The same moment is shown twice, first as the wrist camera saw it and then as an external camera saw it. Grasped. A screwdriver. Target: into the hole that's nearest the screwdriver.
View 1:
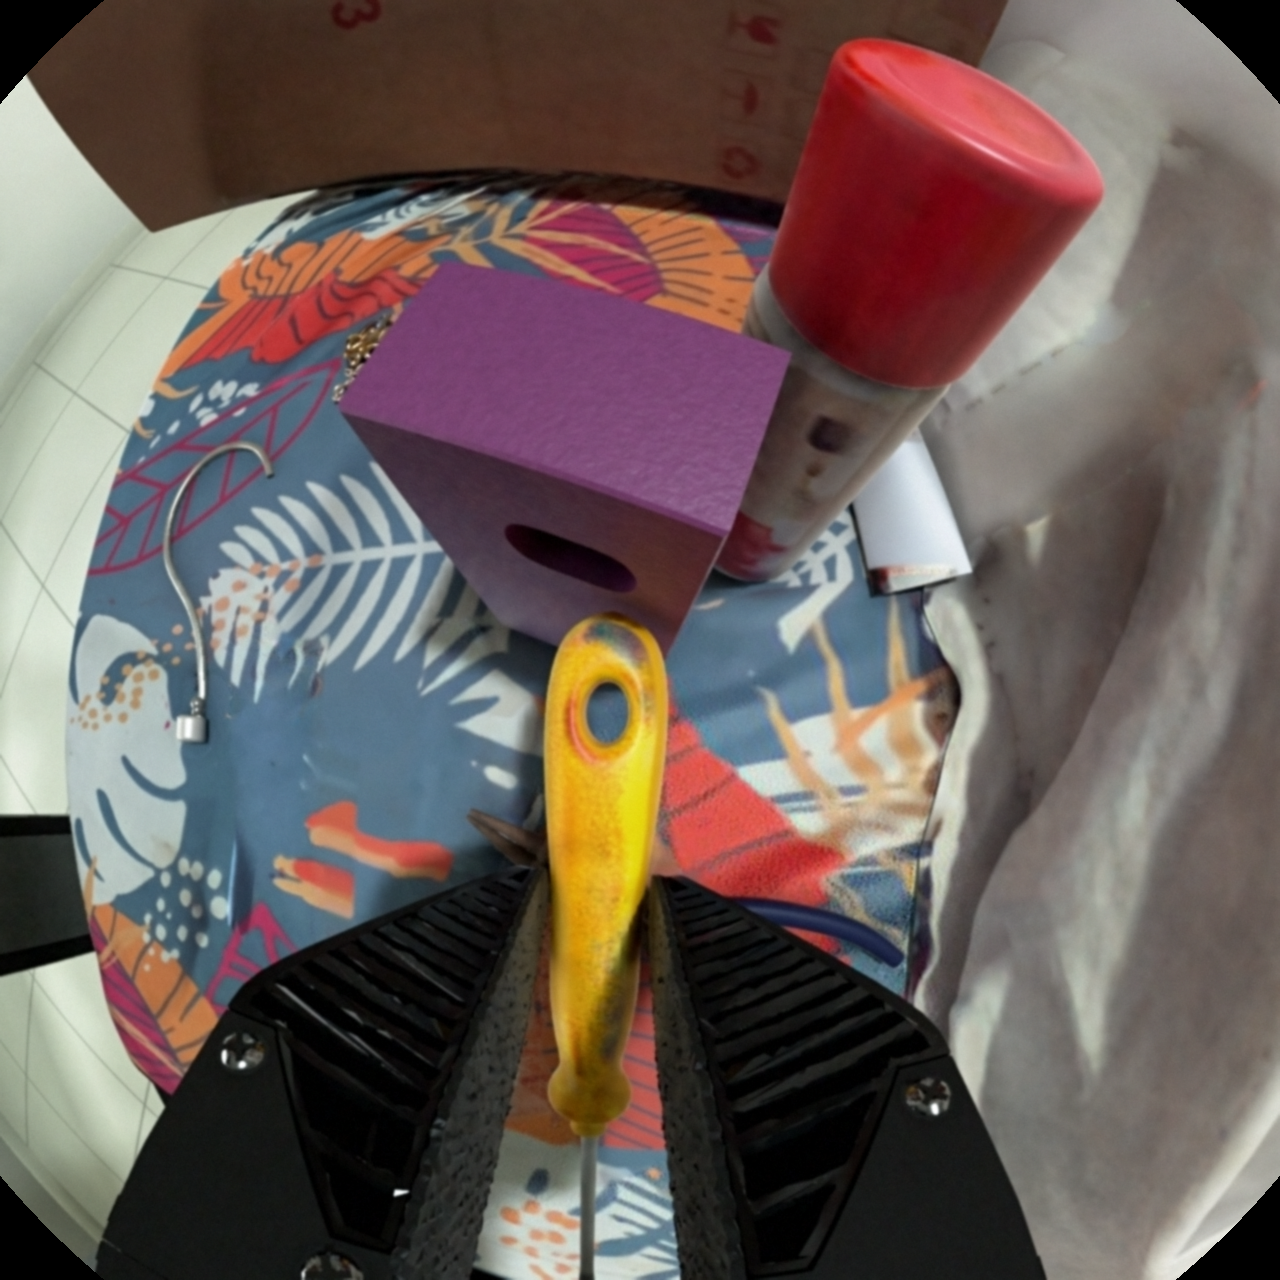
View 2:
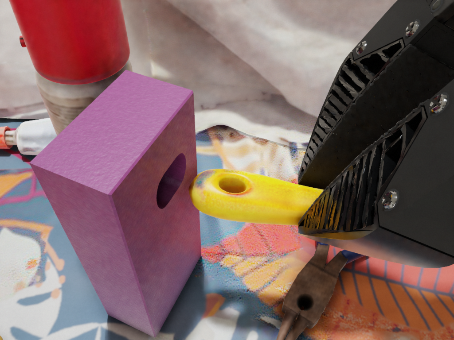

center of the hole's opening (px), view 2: (172, 180)
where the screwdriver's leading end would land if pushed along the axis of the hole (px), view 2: (183, 186)
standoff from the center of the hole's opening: 2 mm
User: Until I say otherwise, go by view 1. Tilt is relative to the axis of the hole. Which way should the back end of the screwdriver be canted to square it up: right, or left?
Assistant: It should be canted left.
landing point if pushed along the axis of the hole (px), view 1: (617, 600)
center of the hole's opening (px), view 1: (569, 559)
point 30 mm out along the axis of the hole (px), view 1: (487, 757)
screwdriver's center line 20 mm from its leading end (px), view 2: (240, 196)
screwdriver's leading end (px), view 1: (612, 611)
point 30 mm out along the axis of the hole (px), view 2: (252, 211)
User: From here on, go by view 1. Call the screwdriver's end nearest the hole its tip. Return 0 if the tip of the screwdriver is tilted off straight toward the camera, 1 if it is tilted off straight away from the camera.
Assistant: 0
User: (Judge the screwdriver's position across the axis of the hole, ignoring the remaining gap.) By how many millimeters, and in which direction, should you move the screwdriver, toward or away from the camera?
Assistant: 10 mm toward the camera
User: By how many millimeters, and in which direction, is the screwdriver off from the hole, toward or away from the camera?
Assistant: 10 mm away from the camera
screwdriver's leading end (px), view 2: (188, 188)
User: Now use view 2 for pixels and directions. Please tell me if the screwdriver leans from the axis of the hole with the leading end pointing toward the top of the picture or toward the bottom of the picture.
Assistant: down
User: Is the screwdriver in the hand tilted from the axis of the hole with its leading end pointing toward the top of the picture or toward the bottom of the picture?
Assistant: down
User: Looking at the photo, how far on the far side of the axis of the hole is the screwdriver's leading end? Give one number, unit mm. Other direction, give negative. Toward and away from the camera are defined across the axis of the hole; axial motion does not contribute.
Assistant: 14
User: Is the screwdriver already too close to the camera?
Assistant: No
